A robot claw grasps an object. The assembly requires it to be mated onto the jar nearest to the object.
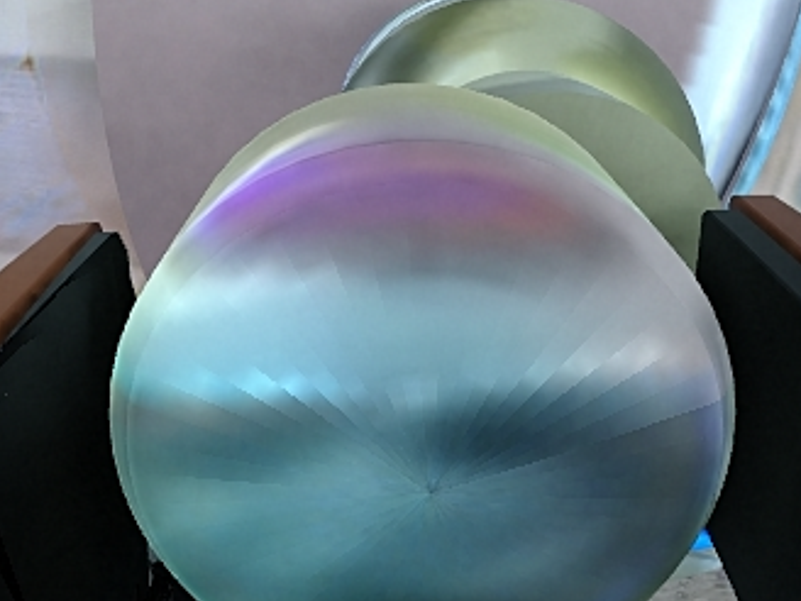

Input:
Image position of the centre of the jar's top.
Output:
(558, 269)
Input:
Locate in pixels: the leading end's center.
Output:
(417, 343)
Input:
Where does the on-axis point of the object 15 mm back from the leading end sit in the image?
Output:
(422, 432)
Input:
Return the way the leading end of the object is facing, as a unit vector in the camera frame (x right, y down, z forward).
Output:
[-0.02, -0.40, 0.92]
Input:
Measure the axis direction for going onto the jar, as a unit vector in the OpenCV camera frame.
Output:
[0.00, -0.38, 0.92]
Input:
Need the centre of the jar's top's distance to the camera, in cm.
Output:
8.3 cm
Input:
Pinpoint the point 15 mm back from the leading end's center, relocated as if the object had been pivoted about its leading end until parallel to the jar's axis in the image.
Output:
(418, 429)
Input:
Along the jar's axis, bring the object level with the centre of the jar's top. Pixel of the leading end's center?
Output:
(416, 301)
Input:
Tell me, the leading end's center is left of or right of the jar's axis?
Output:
Left
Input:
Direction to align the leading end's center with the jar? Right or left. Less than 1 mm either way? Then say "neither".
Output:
Right
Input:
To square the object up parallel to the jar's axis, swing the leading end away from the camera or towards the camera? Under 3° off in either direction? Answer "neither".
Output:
neither
